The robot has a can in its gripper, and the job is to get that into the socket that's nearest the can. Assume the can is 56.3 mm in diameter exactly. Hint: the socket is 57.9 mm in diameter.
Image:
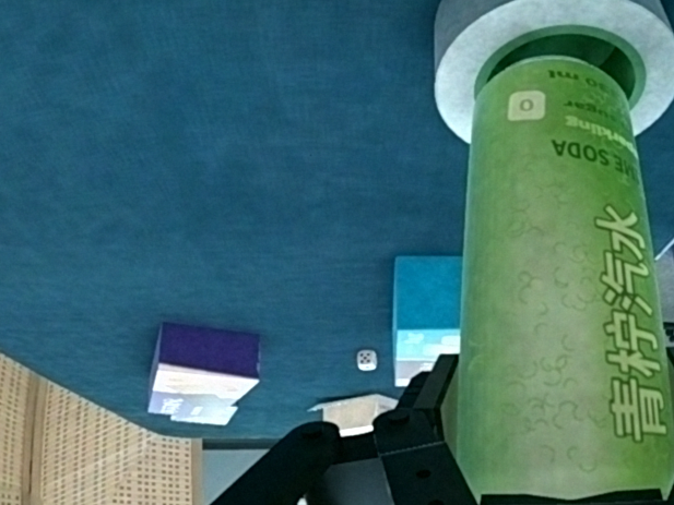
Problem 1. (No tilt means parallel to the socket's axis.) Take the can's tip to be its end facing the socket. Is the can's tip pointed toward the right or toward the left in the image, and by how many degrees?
Toward the right, 5°
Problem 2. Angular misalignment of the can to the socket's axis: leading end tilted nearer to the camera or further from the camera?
further
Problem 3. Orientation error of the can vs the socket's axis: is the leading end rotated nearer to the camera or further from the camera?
further
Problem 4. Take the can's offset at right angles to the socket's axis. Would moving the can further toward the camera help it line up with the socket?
No
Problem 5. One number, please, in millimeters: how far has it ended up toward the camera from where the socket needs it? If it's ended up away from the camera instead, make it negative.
+2.9 mm
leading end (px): [550, 106]
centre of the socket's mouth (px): [561, 89]
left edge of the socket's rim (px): [486, 103]
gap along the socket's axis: 10.0 mm
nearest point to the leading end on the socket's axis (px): [564, 108]
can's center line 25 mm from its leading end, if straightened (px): [559, 159]
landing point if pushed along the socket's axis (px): [546, 87]
